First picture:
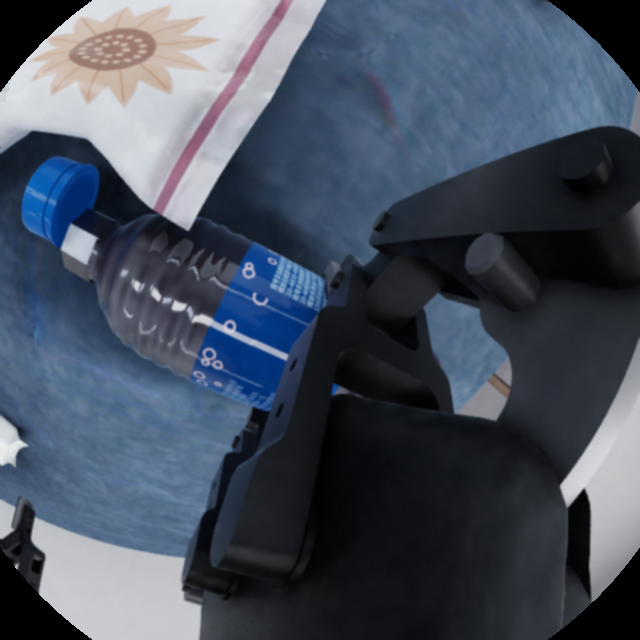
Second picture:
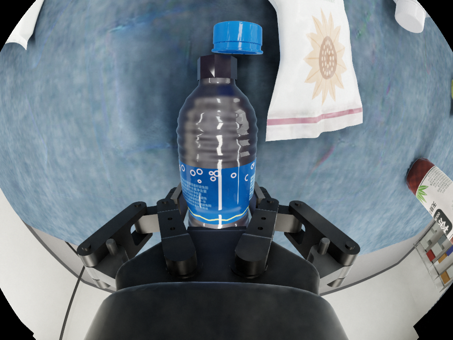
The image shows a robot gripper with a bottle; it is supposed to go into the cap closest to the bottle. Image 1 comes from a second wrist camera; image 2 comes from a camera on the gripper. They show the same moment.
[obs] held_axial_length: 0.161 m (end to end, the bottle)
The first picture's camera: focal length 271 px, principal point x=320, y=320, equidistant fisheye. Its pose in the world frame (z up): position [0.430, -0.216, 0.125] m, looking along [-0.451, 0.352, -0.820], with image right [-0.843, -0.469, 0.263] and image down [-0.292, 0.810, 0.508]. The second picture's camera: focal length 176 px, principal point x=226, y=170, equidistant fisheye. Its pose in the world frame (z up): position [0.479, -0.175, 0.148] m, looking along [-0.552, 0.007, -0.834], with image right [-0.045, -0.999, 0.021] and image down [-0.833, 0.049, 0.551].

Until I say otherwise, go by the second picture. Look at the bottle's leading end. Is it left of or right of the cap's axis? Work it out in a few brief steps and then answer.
Leading end at x=217, y=58, cap at x=237, y=52
Gap along the axis ≈ 4.7 mm
Pushed straight in, it lands at x=217, y=52
Its miss has a component of 20.2 px left
Scale that way ≈ 1.55 px/mm
Offset = 20.2 / 1.55 = 13.0 mm
Answer: Left

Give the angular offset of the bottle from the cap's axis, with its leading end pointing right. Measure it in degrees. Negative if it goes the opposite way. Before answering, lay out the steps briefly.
Leading end at x=217, y=58
50 mm back along its center line: x=217, y=131
If it were straight, that would be at x=216, y=127
The difference has a component of 0.9 px right
At about 1.4 px/mm, that's 0.9 / 1.4 = 0.6 mm
Its tail end leans asin(0.6 / 50) = 1° that way, so its leading end points left
Answer: -1

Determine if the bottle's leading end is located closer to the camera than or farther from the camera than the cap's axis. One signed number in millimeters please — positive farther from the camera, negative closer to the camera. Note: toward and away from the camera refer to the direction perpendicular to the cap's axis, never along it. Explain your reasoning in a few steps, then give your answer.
The second picture: leading end at x=217, y=58, cap at x=237, y=52
The first picture: leading end at x=82, y=239, cap at x=76, y=206
Let g be the gap along the axis, d the offset away from the second picture's camera, and s the offset to the right in the second picture
s ≈ -13.0 mm
In the second picture it looks 4.9 mm out along the axis: 1.0 g + 0.08 d = 4.9
In the first picture it looks 7.8 mm out along the axis: 0.88 g + 0.45 d - 0.17 s = 7.8
Solving: g = 4.6 mm, d = 3.4 mm
Answer: 3.4

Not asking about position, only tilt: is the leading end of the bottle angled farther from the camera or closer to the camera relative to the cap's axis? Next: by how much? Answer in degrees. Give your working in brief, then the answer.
If it were straight, the bottle would be seen about 88° from end-on
It's seen about 77° from end-on
Its tail end leans 88 - 77 = 11° closer to the camera, so its leading end points farther from the camera
Answer: Farther, 11 degrees
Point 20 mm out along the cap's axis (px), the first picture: x=116, y=223
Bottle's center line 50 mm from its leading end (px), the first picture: x=180, y=290
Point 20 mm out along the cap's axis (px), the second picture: x=236, y=81
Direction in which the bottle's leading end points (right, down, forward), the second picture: [0.00, -0.92, -0.39]
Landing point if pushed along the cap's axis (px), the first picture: x=73, y=235

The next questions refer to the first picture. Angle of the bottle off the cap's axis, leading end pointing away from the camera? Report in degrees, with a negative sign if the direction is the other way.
10

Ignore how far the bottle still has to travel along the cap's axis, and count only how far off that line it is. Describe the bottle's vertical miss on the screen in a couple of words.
Too far down

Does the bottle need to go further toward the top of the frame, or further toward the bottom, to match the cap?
Further toward the top
